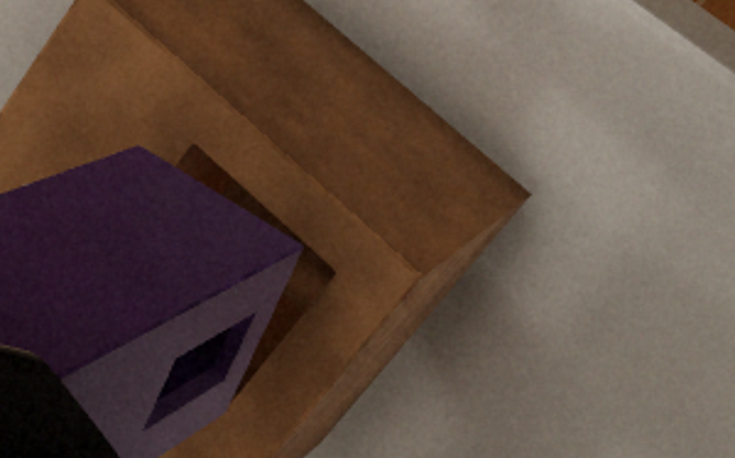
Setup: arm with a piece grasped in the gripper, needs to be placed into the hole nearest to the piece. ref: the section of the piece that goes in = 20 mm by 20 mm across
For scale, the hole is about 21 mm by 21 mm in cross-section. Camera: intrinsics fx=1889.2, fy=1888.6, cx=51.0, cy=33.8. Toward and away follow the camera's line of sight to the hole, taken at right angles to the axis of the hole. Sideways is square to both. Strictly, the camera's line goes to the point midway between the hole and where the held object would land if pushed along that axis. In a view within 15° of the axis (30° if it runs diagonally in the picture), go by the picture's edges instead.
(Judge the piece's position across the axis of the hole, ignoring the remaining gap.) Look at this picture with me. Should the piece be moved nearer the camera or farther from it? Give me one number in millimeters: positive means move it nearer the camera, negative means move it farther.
-7.3 mm
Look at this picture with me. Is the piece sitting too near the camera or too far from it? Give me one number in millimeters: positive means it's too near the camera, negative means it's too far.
+7.3 mm
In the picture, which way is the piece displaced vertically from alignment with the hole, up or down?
Up
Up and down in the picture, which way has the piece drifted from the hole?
Up
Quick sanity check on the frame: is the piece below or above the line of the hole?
Above
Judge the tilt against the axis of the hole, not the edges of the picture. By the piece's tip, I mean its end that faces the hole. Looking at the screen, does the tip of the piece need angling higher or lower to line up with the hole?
Higher
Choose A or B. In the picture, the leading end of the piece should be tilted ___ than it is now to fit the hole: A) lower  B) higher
B
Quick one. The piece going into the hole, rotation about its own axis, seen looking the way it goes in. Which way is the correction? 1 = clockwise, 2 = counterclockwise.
1
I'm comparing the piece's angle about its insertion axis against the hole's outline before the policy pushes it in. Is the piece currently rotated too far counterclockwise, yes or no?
Yes.
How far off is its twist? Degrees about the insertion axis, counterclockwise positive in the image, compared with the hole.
+12
